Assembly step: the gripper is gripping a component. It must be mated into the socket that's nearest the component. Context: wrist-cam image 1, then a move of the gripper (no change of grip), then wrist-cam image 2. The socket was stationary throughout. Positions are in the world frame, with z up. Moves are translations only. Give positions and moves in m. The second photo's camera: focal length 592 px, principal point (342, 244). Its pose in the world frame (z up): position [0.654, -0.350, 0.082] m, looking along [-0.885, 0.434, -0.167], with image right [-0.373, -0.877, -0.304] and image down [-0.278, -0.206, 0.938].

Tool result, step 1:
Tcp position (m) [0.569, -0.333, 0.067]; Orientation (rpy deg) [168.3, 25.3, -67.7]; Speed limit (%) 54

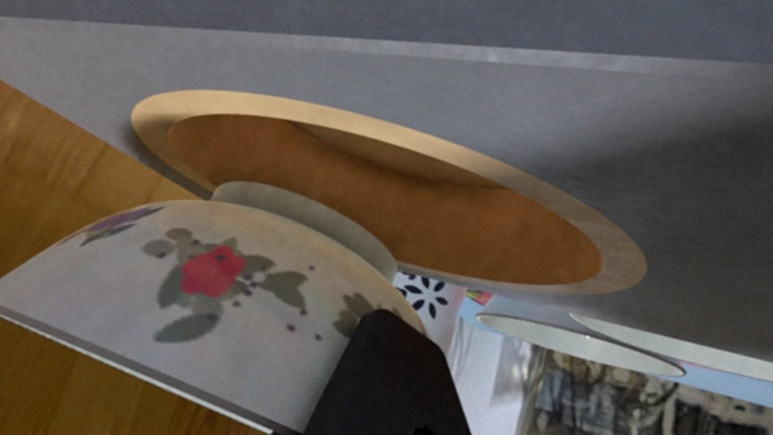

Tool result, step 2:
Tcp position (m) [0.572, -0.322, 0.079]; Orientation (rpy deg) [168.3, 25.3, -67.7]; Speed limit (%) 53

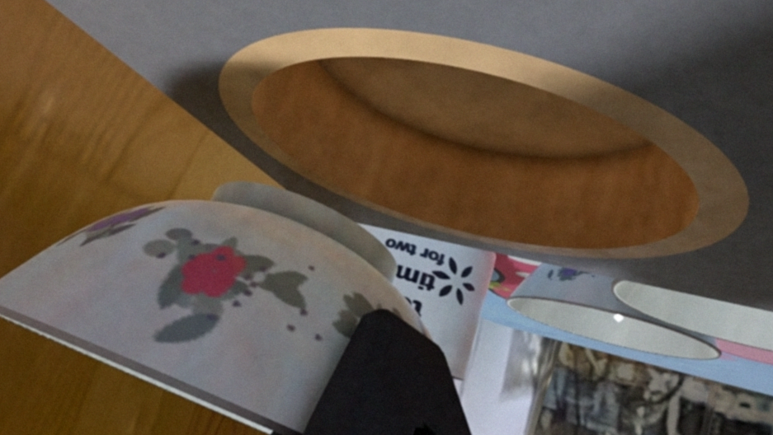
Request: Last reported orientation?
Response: [168.3, 25.3, -67.7]
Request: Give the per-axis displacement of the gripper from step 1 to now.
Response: [0.003, 0.011, 0.012]
